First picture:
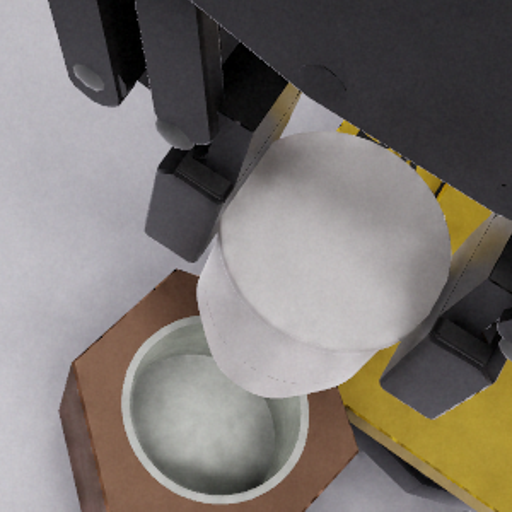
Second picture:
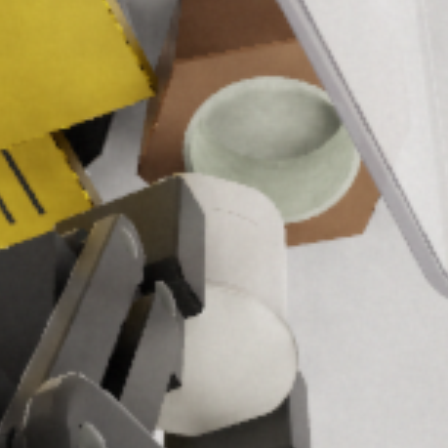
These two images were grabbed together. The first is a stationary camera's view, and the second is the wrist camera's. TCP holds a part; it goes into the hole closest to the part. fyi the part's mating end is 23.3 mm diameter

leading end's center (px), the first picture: (284, 311)
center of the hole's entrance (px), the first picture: (216, 405)
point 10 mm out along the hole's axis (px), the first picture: (230, 386)
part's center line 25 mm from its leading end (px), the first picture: (334, 238)
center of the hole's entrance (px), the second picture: (272, 153)
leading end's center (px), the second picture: (201, 240)
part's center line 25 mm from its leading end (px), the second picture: (195, 359)
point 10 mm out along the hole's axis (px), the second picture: (271, 192)
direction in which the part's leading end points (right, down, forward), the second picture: [0.06, -0.43, 0.90]
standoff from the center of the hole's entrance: 1.64 cm
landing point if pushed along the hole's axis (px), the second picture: (207, 173)
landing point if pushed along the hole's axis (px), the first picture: (256, 349)
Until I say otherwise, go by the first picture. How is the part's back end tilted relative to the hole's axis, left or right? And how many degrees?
left, 1°
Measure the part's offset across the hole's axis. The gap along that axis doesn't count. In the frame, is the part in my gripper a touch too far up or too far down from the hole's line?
up
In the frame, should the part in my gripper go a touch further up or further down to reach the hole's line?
down
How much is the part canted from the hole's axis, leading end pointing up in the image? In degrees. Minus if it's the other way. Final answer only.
1
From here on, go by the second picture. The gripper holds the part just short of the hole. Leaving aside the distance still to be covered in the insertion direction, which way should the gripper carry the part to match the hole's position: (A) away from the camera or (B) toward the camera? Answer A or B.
B
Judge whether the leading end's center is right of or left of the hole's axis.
left
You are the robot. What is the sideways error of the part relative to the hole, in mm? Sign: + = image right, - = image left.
-9.3 mm
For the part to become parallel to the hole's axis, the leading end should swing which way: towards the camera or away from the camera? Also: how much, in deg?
0°
